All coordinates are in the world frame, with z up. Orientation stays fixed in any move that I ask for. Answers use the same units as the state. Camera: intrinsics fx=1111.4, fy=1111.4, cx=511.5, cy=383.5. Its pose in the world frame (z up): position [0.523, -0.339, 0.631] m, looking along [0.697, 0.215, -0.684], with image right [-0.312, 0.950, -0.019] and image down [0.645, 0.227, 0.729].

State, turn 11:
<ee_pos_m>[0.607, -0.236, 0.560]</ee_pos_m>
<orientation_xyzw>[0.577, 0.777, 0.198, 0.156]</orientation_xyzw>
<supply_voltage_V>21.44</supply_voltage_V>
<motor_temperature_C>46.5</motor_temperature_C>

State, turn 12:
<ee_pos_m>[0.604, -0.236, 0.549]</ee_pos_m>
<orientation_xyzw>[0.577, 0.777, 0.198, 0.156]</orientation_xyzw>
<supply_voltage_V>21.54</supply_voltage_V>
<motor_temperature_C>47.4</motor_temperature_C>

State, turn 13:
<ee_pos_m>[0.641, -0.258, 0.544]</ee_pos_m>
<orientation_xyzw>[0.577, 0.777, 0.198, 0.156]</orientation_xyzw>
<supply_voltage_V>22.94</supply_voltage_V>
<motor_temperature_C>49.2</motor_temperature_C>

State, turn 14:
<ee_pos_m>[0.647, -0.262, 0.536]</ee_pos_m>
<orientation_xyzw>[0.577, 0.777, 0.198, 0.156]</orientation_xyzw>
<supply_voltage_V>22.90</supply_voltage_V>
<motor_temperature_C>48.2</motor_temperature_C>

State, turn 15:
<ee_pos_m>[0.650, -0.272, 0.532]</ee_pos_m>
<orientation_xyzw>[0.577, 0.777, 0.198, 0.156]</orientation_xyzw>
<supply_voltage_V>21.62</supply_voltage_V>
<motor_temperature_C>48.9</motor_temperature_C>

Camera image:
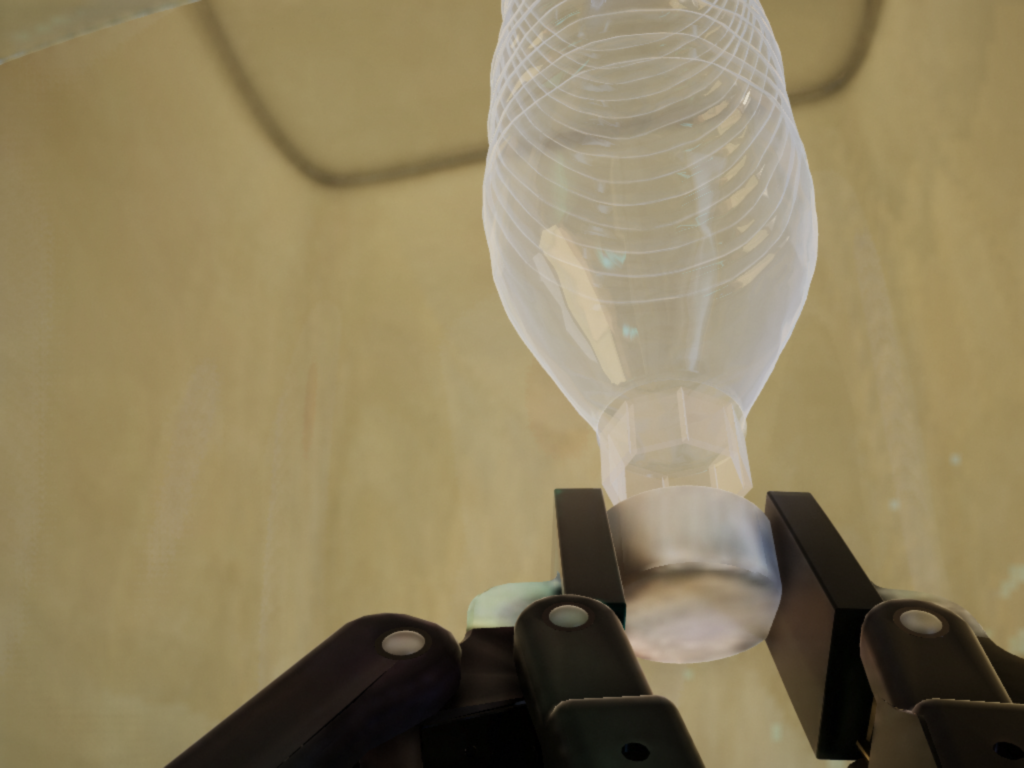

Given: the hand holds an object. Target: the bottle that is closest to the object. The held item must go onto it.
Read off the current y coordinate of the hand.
-0.272
